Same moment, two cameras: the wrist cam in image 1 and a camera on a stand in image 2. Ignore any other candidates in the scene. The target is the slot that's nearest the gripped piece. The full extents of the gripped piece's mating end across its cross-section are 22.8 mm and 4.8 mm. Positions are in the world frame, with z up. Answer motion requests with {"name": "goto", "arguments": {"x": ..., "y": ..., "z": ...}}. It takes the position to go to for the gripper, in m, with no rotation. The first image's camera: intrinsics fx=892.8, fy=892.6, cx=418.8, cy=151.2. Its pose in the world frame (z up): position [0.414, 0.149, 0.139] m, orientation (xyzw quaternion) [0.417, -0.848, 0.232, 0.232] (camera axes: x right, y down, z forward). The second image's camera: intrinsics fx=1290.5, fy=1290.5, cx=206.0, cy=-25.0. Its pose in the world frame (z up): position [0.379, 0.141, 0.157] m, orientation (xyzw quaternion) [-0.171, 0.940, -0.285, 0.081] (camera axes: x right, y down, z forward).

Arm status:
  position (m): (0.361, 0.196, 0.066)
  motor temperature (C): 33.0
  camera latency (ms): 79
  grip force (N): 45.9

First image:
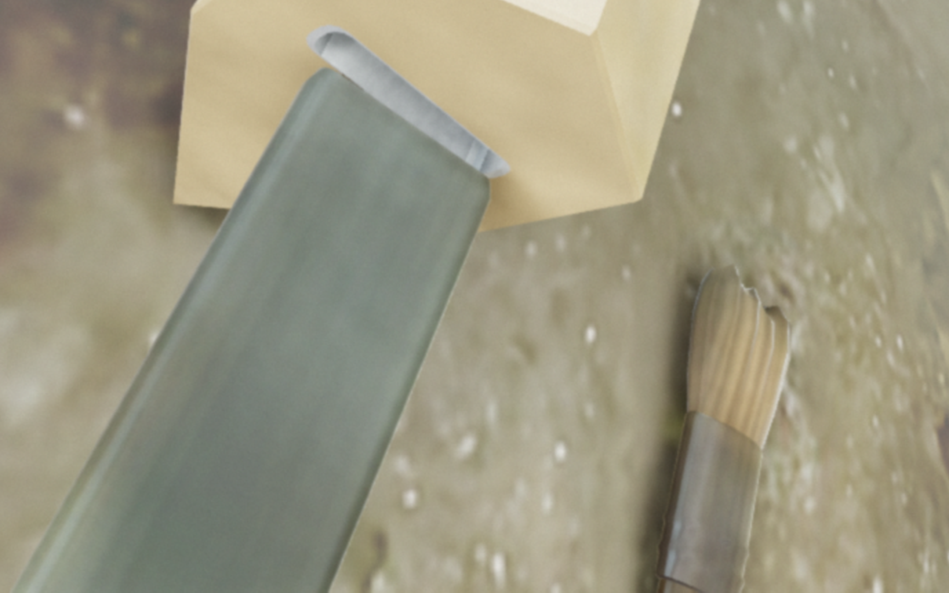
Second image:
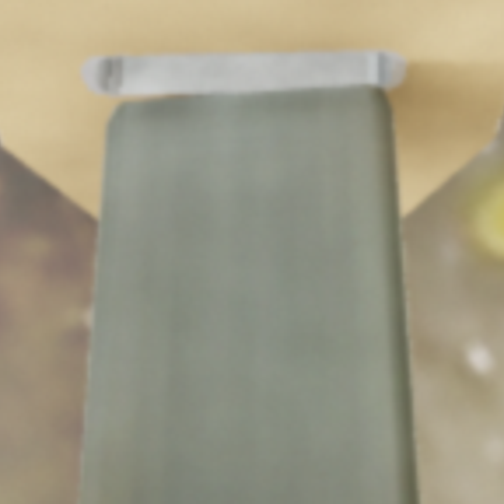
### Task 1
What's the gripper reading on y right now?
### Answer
0.196

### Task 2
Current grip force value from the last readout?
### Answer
45.9 N

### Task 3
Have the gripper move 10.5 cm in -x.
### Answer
{"name": "goto", "arguments": {"x": 0.256, "y": 0.196, "z": 0.066}}

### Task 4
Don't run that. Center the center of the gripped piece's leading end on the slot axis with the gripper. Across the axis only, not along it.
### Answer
{"name": "goto", "arguments": {"x": 0.361, "y": 0.196, "z": 0.066}}
